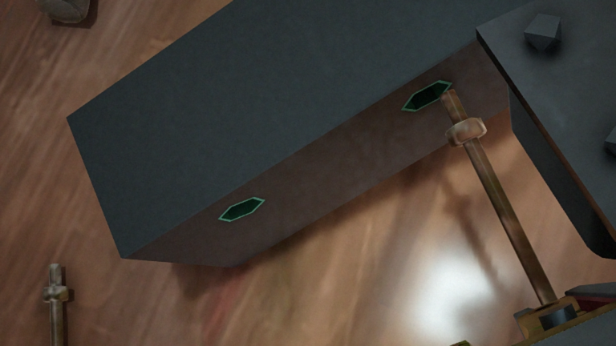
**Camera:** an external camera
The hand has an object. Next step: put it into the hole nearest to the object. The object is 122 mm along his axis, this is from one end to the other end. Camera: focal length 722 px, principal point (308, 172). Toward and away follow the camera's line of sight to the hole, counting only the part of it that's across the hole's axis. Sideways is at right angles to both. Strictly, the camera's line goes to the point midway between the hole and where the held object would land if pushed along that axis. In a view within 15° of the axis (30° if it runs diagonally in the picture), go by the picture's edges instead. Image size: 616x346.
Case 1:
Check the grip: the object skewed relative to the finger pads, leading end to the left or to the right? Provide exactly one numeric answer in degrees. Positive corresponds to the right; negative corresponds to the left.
-0.1

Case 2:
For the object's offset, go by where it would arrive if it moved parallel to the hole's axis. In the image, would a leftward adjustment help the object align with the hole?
Yes

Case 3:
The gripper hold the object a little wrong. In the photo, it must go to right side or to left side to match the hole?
Left side

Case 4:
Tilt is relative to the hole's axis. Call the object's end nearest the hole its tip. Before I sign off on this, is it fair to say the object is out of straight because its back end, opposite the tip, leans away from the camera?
Yes

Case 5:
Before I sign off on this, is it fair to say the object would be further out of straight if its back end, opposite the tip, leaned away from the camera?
Yes
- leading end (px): (446, 92)
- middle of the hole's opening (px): (426, 96)
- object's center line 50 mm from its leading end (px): (527, 257)
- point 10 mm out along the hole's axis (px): (443, 125)
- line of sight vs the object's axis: 78.7°
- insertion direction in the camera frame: [-0.43, -0.85, 0.31]
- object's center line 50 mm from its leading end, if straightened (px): (541, 250)
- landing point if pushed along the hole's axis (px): (443, 87)
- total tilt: 8.5°
